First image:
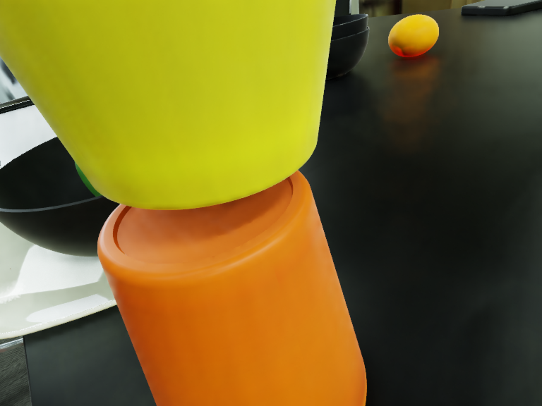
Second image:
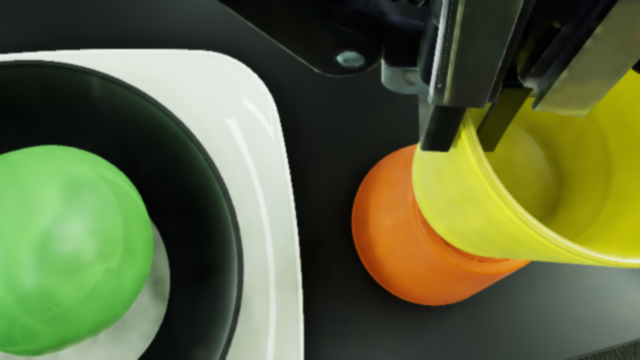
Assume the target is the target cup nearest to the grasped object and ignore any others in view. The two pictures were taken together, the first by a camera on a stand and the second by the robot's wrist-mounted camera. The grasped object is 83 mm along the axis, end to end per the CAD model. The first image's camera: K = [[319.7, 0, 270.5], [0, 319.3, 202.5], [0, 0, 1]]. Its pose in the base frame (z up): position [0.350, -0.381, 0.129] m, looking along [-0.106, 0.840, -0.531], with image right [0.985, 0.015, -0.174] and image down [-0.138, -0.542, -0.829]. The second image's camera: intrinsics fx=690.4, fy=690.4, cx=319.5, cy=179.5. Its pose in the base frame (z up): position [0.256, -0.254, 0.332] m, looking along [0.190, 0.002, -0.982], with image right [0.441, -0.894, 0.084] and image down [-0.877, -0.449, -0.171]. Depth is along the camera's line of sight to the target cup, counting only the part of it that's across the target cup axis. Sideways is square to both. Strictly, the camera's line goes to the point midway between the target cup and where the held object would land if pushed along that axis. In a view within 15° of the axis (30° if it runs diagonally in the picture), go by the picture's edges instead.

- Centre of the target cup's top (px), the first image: [204, 199]
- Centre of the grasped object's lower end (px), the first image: [208, 150]
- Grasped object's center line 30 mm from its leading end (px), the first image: [176, 13]
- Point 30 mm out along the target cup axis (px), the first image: [163, 80]
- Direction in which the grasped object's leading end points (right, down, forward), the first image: [0.10, 0.82, 0.56]
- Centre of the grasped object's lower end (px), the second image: [486, 179]
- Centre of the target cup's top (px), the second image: [487, 199]
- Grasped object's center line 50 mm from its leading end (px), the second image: [554, 139]
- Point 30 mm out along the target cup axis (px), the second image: [517, 185]
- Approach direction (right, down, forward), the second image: [-0.08, 0.17, 0.98]
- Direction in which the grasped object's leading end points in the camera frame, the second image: [-0.14, 0.22, 0.96]
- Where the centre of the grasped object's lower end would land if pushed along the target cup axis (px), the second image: [477, 184]
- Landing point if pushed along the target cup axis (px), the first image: [219, 187]
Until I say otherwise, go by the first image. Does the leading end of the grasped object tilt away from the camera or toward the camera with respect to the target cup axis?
Away
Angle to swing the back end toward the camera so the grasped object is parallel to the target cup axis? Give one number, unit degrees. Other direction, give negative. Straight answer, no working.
-3
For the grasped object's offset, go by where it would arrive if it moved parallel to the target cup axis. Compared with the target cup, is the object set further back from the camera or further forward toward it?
Further back
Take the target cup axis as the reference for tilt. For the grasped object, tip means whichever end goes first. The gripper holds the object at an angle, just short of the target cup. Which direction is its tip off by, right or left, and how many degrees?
Left, 4 degrees
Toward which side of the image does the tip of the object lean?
Left
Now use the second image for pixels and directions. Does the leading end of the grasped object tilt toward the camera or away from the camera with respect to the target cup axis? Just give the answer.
Toward
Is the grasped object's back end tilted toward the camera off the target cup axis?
No
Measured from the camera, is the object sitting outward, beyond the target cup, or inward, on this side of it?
Inward
